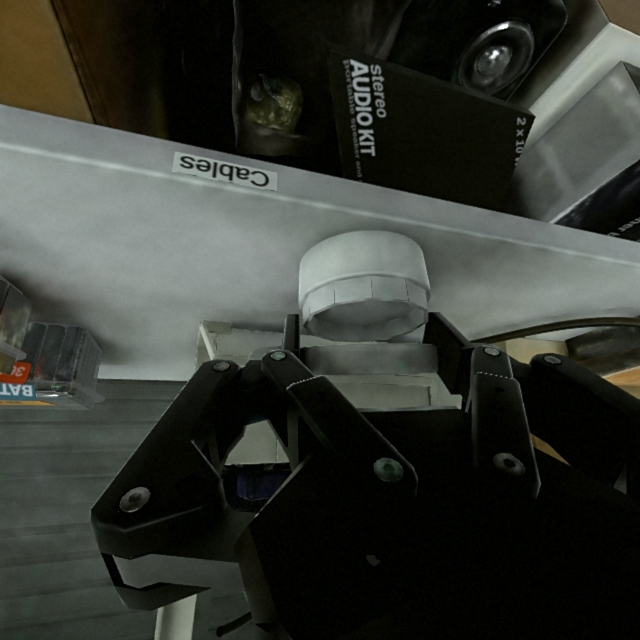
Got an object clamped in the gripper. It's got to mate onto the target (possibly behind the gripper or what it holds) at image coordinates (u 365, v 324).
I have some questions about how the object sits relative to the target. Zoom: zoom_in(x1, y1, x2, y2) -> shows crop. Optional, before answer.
zoom_in(280, 190, 510, 420)
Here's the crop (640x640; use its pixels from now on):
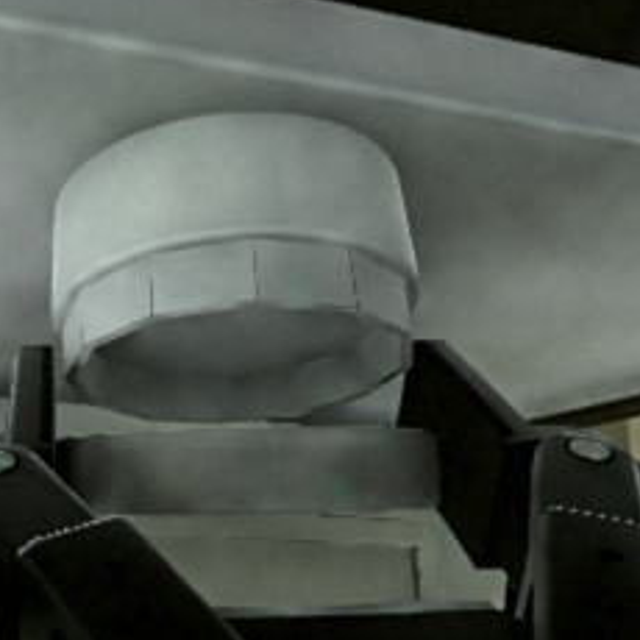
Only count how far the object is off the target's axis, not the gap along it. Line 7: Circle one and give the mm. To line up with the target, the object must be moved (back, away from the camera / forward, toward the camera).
Forward, toward the camera, 6.3 mm
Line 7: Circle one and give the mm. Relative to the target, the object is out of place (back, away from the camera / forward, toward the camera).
Back, away from the camera, 6.3 mm
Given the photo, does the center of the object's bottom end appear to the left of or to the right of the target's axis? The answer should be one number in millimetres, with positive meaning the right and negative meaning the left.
-1.1
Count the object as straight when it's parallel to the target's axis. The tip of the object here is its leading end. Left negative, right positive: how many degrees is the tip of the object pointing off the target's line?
3°
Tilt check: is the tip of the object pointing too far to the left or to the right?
right
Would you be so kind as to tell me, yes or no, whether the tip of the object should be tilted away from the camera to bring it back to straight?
Yes
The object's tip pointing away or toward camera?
toward
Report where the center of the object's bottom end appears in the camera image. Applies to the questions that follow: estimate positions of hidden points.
[236, 436]
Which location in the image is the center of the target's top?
[237, 373]
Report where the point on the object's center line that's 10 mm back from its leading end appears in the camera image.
[238, 495]
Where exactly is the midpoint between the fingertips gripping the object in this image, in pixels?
[225, 379]
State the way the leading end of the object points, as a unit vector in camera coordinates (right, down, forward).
[-0.02, -0.99, 0.12]
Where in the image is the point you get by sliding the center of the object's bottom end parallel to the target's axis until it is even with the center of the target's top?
[232, 386]
